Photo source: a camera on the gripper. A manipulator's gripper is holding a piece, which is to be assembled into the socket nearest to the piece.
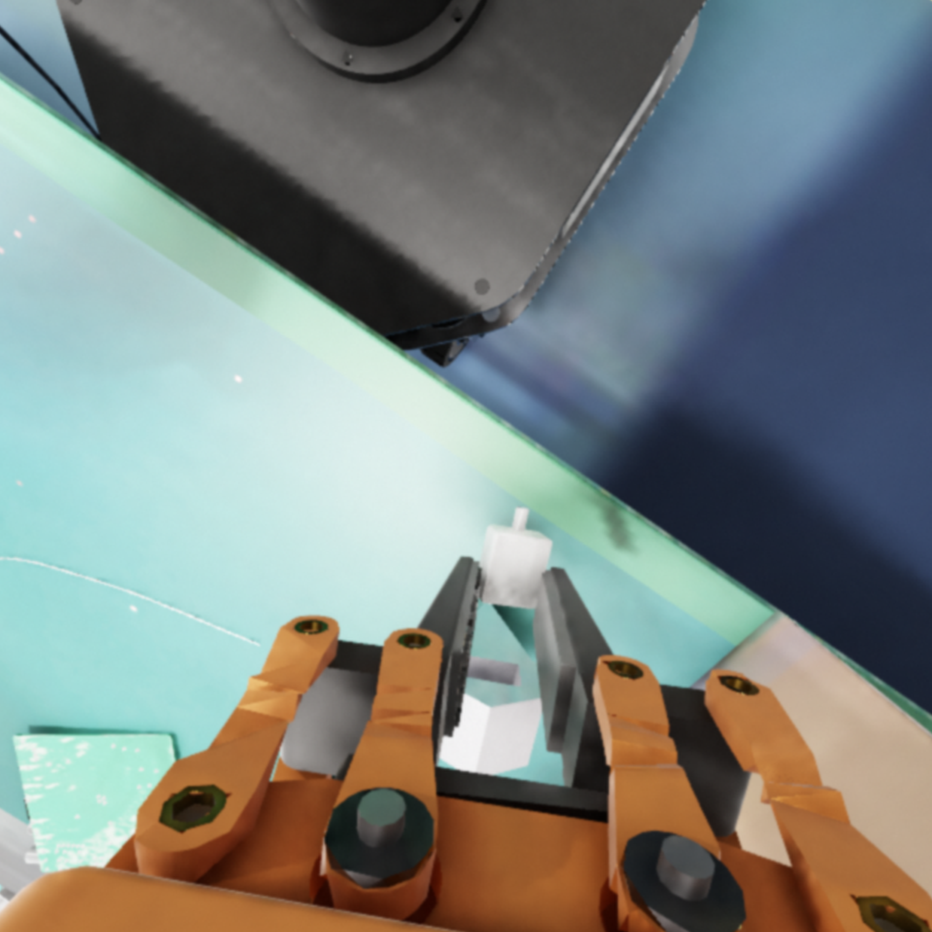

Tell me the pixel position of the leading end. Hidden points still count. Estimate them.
[504, 600]

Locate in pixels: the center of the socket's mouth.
[489, 669]

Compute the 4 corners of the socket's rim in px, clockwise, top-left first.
[459, 653], [518, 664], [521, 687], [457, 675]

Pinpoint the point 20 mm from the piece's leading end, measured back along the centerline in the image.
[517, 541]

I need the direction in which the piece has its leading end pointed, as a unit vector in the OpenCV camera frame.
[-0.20, 0.96, 0.22]

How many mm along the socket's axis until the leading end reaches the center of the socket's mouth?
27.6 mm

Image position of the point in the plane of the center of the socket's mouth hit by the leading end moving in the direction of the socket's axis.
[487, 674]

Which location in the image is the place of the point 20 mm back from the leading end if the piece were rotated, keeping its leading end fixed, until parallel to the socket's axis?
[517, 542]

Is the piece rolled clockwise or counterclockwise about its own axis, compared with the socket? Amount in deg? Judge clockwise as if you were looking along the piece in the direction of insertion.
13 degrees counterclockwise

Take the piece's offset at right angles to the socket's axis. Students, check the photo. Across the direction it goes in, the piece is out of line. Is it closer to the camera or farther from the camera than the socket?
Closer

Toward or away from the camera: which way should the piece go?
Away from the camera

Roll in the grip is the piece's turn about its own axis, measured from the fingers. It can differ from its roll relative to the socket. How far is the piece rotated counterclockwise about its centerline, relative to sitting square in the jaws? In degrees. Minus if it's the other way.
16

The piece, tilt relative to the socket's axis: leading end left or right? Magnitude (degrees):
1 degree left

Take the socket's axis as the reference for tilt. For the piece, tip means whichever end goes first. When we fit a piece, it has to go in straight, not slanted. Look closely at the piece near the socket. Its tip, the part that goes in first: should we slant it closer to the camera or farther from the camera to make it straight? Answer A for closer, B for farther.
B

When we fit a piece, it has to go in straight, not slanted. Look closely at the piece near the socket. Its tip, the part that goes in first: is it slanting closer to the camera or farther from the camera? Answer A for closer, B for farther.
A
